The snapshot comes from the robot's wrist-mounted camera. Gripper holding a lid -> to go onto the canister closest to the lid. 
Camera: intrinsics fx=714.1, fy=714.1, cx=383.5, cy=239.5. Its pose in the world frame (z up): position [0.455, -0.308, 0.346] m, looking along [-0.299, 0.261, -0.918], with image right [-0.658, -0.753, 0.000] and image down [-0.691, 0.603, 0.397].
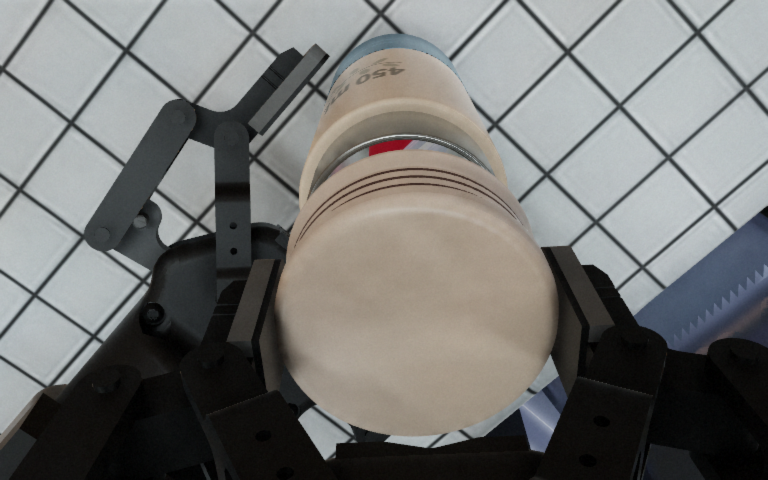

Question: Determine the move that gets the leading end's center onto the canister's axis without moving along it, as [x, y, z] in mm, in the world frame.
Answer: [4.0, -2.1, 0.0]
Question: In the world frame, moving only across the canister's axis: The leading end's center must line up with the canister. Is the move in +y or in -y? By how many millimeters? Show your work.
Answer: Move right ≈ -0.7 mm, along [-0.59, -0.81, 0.00]
Move away from the camera ≈ -4.5 mm, along [-0.81, 0.59, 0.00]
y: -0.7 × -0.81 + -4.5 × 0.59 = -2.1 mm
=> 2.1 mm -y
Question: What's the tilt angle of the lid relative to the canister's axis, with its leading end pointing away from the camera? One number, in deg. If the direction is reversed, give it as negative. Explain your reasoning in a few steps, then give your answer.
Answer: Leading end at (410, 265)
30 mm back along its center line: (417, 330)
If it were straight, that would be at (415, 323)
The difference has a component of 6.8 px away from the camera
At about 3.88 px/mm, that's 6.8 / 3.88 = 1.8 mm
Its tail end leans asin(1.8 / 30) = 3° that way, so its leading end points toward the camera
=> -3
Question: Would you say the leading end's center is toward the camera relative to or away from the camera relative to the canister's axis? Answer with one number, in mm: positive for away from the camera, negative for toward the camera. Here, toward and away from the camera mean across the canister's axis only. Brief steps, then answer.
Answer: Leading end at (410, 265), canister at (405, 234)
Gap along the axis ≈ 10.6 mm
Pushed straight on, it lands at (409, 249)
Its miss has a component of 15.0 px away from the camera
Scale that way ≈ 3.34 px/mm
Offset = 15.0 / 3.34 = 4.5 mm
=> 4.5
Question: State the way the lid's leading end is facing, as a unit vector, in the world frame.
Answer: [0.05, -0.03, -1.00]
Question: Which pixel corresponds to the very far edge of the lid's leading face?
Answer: (418, 365)
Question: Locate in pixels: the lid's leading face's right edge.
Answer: (534, 255)
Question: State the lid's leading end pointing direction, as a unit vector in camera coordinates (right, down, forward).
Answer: [-0.02, -0.45, 0.89]
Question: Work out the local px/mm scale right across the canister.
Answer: 3.7
